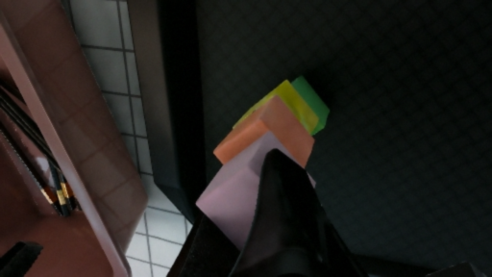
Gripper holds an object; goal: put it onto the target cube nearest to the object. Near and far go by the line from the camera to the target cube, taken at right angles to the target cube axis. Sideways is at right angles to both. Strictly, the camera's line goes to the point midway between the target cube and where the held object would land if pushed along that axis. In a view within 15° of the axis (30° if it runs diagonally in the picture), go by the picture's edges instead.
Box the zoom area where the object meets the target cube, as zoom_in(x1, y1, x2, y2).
zoom_in(200, 70, 380, 250)
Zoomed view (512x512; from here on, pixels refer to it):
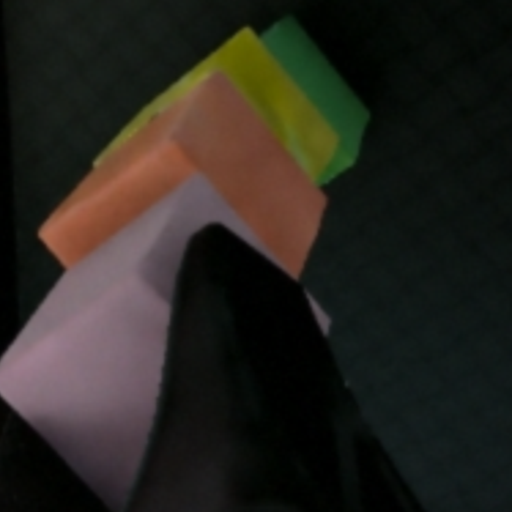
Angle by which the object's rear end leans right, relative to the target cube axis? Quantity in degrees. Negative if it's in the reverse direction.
1
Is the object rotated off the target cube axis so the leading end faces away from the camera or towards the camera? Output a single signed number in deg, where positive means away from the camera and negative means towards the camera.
0
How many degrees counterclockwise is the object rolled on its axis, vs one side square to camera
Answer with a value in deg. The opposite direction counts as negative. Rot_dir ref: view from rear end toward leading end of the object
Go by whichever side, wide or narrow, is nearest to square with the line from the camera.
-25
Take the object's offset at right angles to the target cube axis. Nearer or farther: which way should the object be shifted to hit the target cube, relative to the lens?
Nearer
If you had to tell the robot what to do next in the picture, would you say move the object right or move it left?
I'd say move it left.
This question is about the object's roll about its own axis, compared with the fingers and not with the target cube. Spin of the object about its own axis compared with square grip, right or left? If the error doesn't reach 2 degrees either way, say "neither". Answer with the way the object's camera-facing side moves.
neither
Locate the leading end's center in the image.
[193, 295]
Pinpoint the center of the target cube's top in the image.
[161, 260]
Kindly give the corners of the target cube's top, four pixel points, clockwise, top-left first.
[32, 235], [167, 131], [300, 287], [156, 375]
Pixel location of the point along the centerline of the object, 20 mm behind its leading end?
[161, 359]
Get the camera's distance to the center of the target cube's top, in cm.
18.0 cm
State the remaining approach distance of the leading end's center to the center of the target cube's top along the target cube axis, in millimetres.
2.6 mm
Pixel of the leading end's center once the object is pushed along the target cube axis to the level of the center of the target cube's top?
[197, 287]
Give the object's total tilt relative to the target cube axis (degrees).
1
